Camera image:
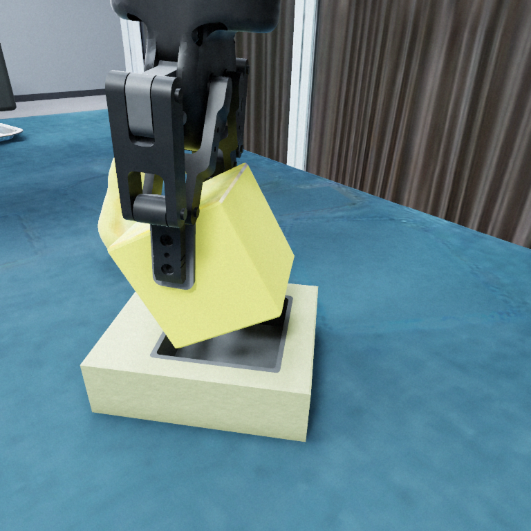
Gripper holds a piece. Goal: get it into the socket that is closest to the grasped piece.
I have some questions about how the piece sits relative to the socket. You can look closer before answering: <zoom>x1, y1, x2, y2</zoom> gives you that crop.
<zoom>70, 150, 360, 440</zoom>
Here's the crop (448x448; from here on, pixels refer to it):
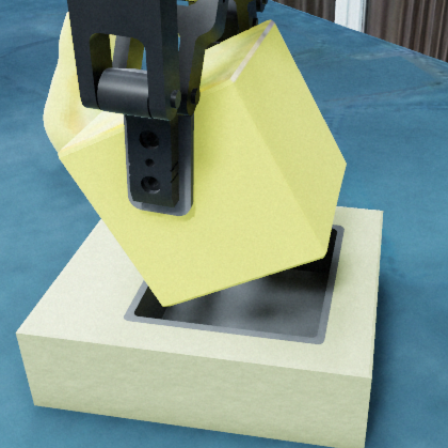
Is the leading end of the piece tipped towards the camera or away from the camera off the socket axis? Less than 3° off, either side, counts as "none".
Towards
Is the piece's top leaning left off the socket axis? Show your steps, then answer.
Leading end at (262, 232)
50 mm back along its center line: (202, 128)
If it were straight, that would be at (261, 120)
The difference has a component of 60.2 px left
At about 2.68 px/mm, that's 60.2 / 2.68 = 22.5 mm
Its top leans asin(22.5 / 50) = 27° that way, so its leading end points right
Answer: Yes
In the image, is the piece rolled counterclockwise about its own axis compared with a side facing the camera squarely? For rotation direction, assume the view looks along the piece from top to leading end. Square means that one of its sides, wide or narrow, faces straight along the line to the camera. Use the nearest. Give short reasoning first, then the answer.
Across its leading end, its midline runs from (191, 256) to (339, 206)
Square to the camera, that would run from (187, 276) to (335, 189)
So it's rolled about 27° clockwise
Answer: No
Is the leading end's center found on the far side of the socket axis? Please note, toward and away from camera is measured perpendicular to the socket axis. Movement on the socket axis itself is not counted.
No
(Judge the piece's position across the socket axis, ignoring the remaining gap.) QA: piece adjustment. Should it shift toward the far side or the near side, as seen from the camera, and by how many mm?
Far side, 1.1 mm
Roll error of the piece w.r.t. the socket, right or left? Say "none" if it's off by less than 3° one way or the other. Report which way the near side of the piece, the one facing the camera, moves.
none
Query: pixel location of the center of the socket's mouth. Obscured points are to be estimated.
(244, 268)
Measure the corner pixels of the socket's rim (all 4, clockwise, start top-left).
(187, 213), (337, 228), (318, 338), (131, 315)
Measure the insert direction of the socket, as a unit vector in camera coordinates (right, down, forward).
[-0.02, 0.87, 0.50]
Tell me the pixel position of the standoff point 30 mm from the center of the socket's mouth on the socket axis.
(243, 208)
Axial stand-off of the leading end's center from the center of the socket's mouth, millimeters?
18.7 mm
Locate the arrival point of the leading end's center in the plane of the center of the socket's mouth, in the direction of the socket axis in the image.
(262, 269)
